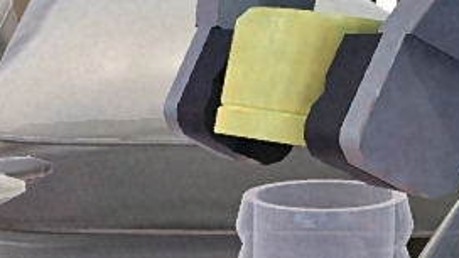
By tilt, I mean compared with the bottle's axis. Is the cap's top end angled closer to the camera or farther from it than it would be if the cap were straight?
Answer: It's angled farther from the camera.
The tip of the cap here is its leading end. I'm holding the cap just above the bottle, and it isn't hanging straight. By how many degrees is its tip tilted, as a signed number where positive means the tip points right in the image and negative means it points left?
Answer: -9.5°
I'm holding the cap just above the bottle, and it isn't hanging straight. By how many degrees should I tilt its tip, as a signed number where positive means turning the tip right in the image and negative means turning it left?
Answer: 9.5°
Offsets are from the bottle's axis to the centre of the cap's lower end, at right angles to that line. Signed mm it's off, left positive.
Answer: 1.3 mm
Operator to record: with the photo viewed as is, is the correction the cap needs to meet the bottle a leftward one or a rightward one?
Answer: Rightward
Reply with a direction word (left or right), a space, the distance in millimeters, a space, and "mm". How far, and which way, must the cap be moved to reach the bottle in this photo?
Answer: right 1.3 mm
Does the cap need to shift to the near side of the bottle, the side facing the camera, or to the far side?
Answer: far
